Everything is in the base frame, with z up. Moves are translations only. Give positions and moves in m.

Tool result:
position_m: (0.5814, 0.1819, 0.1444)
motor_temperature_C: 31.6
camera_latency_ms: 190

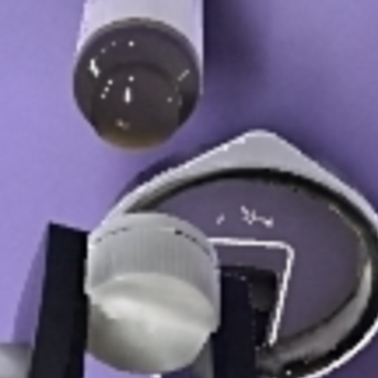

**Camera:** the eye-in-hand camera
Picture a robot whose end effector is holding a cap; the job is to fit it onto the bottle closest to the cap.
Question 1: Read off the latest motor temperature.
31.6 C
